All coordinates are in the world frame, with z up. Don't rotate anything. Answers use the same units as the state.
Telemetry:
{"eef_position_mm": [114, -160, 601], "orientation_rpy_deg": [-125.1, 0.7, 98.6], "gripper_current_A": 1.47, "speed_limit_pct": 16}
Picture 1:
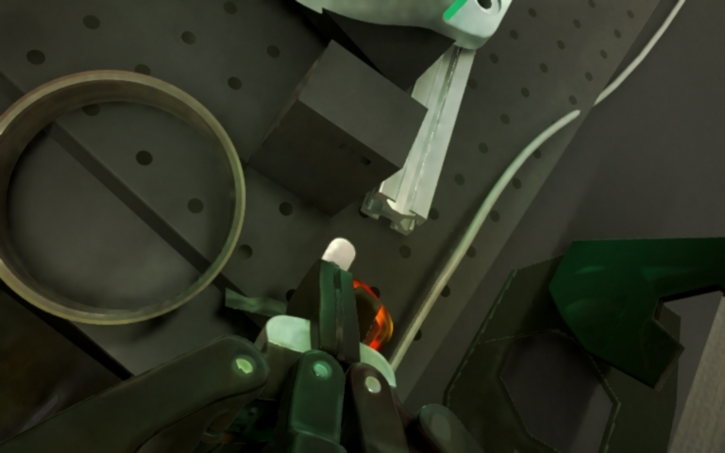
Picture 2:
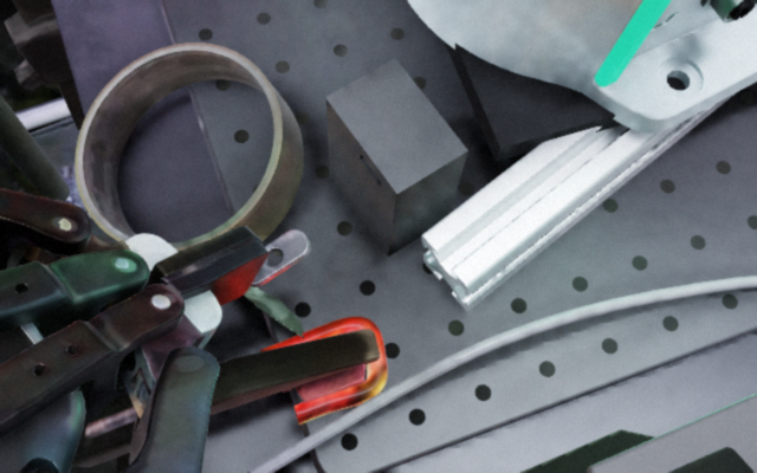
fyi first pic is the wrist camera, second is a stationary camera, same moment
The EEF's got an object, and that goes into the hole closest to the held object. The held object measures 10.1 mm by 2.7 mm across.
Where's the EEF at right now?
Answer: [114, -160, 601]
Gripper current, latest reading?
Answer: 1.47 A
